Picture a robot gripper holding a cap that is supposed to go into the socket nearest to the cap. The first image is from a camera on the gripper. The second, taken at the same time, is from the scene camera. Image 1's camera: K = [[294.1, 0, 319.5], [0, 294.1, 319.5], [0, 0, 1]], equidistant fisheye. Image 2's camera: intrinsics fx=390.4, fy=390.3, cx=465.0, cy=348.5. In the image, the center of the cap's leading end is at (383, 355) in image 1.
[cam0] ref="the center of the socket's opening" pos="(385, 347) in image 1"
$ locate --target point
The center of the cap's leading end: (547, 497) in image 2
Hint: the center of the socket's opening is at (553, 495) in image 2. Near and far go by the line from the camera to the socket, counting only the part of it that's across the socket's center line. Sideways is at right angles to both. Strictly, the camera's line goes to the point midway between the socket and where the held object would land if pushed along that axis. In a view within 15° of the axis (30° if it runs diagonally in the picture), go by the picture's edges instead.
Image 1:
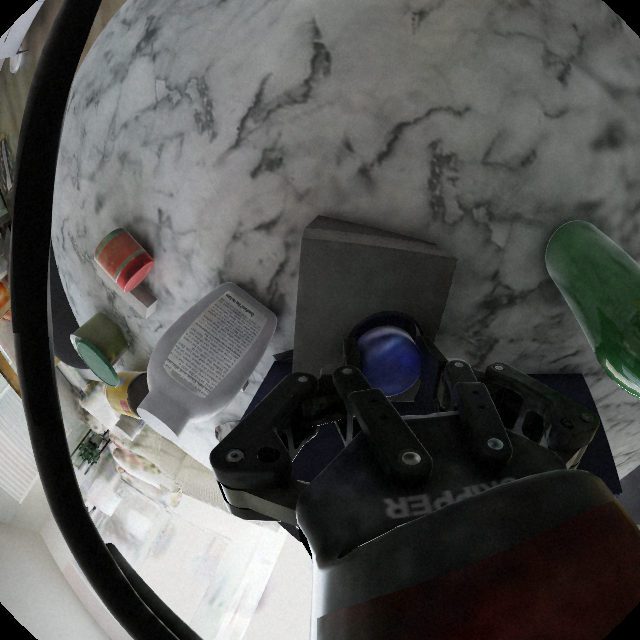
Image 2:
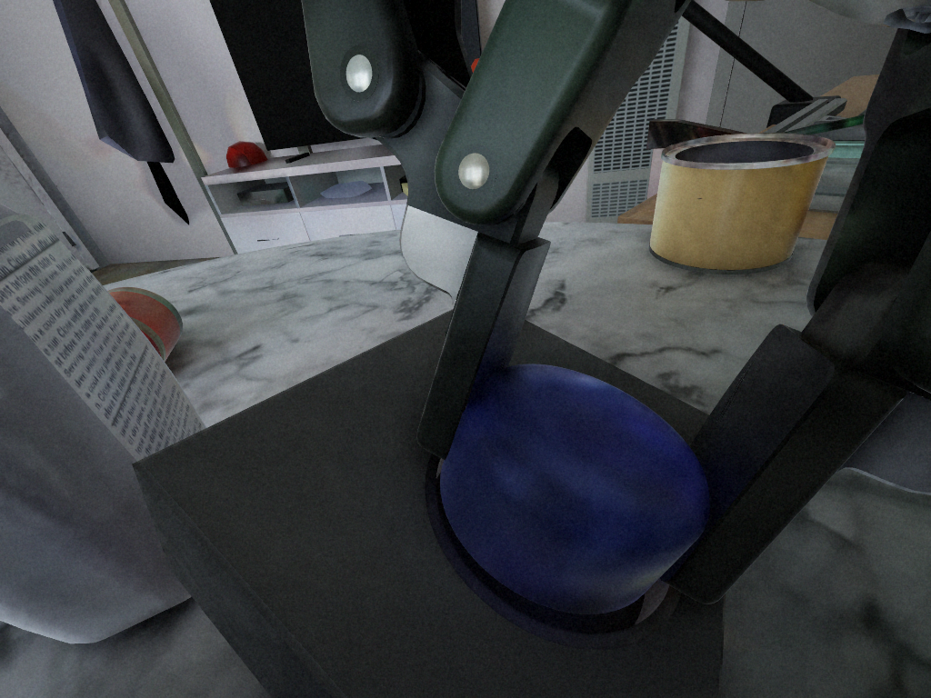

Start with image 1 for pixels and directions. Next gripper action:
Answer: Swing the cap's tail end 5° away from the camera, pivoting on its leading end. Move the cap 2.4 mm right and 3.1 mm toward the camera. Then guide it straight in.
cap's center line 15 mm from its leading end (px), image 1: (388, 368)
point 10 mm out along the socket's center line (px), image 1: (388, 356)
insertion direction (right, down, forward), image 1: [0.00, -0.45, 0.89]
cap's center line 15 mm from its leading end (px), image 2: (581, 432)
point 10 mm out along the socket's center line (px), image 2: (574, 460)
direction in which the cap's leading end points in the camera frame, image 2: [-0.25, 0.85, 0.47]
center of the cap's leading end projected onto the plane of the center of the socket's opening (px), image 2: (542, 507)
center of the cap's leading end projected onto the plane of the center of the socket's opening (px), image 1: (382, 352)

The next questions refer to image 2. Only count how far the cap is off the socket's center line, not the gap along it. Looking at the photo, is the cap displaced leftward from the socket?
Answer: Yes

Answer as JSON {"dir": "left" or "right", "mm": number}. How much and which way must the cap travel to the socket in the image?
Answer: {"dir": "right", "mm": 0.8}
